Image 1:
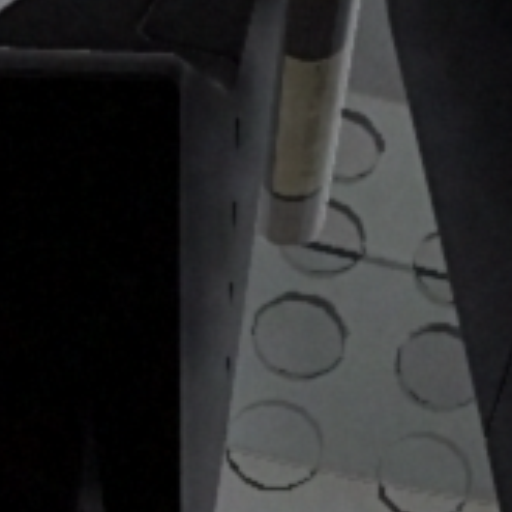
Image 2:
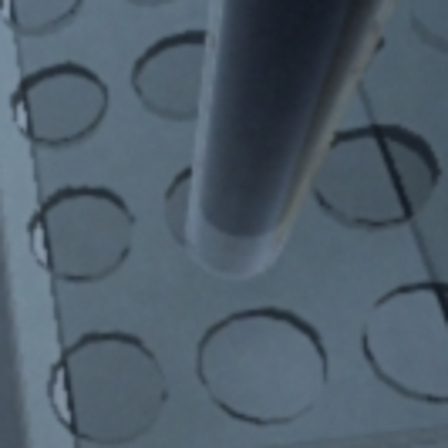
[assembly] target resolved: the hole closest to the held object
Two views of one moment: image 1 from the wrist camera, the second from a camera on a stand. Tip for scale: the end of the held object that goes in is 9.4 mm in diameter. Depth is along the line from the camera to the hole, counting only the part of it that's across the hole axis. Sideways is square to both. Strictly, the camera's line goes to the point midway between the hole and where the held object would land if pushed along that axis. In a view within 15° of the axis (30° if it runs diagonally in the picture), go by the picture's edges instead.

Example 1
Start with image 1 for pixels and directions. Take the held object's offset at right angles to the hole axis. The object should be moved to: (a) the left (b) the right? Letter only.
b

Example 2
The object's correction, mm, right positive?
5.1 mm

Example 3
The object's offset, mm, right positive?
-5.1 mm

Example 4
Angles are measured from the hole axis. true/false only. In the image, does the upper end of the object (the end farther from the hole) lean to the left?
true

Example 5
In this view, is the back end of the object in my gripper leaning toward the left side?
Yes
